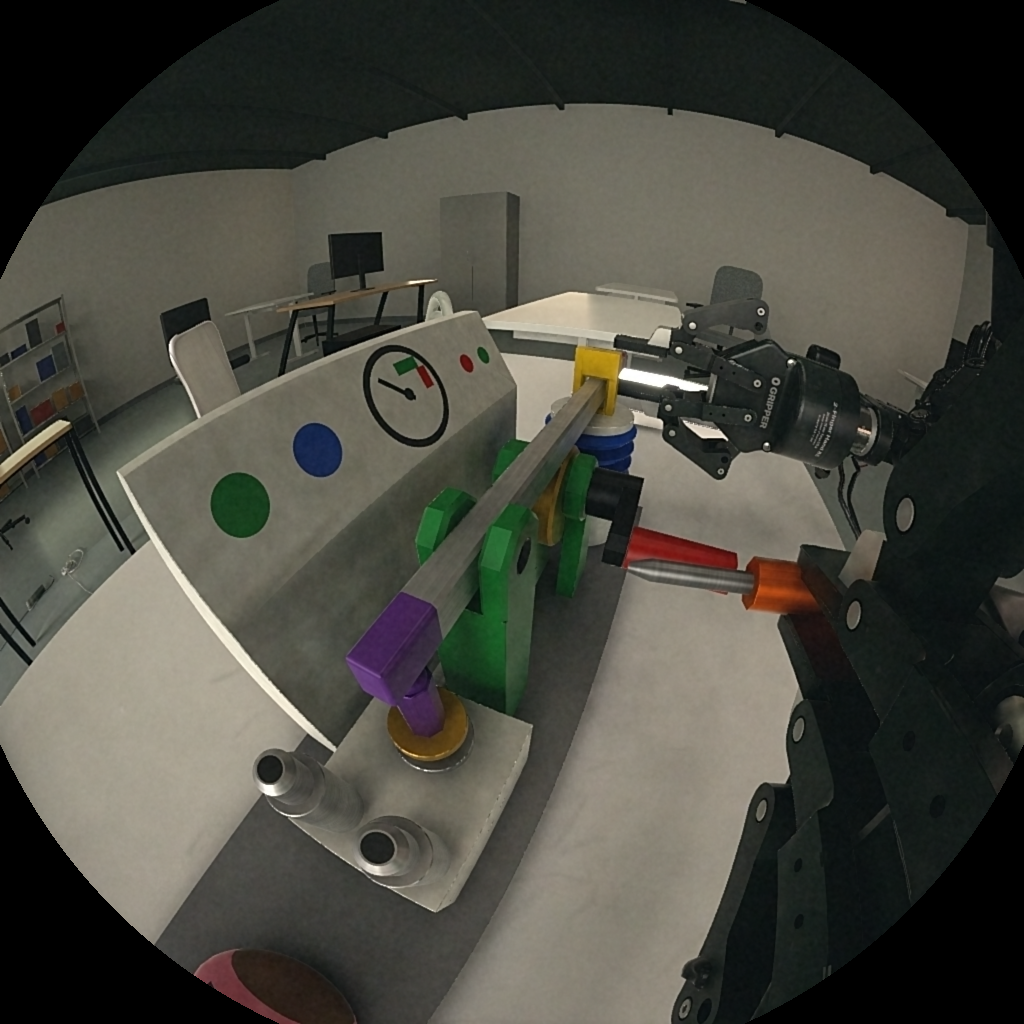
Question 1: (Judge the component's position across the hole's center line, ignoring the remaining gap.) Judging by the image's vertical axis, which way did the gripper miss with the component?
Up

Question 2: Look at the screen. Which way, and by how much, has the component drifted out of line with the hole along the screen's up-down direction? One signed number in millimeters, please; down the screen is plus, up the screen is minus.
-4.9 mm

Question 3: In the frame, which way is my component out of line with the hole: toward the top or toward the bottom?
top

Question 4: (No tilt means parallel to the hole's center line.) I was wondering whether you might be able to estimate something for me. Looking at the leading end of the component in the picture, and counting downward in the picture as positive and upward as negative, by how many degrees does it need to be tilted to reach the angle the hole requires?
-7°

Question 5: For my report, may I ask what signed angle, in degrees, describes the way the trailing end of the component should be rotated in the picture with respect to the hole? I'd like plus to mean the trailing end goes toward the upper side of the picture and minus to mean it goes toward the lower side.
-7°

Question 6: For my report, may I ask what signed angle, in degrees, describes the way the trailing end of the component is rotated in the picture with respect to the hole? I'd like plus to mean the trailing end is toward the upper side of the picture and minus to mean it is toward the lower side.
+7°
